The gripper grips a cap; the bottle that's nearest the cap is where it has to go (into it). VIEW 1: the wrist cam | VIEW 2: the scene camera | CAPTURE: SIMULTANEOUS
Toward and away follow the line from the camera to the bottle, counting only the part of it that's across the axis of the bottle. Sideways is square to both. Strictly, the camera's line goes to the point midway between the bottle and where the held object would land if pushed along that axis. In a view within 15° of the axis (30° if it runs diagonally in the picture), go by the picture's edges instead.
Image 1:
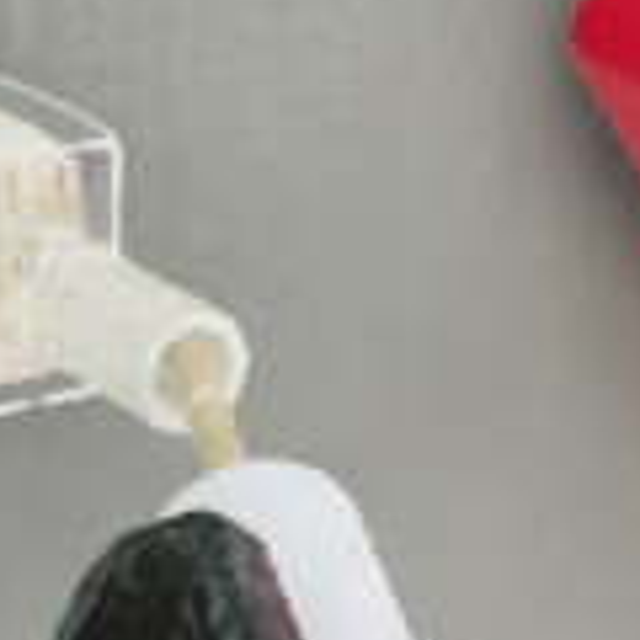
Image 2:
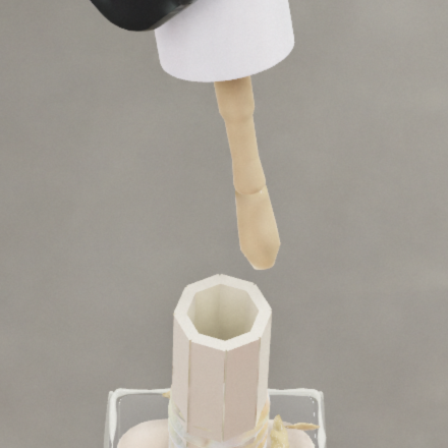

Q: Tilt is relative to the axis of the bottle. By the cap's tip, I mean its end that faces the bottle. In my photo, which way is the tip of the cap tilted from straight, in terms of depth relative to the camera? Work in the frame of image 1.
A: Away from the camera

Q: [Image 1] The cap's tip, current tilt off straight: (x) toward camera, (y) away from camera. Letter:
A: y

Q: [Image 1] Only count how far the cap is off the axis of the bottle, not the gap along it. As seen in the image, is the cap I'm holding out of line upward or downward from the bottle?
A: upward

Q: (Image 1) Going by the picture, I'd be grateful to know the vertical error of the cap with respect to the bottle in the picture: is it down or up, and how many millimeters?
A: Up, 2 mm

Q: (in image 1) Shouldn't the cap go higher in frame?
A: No

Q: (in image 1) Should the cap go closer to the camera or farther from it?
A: Farther

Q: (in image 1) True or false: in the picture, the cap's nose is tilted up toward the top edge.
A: True

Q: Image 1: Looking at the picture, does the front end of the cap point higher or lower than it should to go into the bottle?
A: higher

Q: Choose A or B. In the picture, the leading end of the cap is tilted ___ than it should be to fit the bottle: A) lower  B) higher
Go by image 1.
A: B
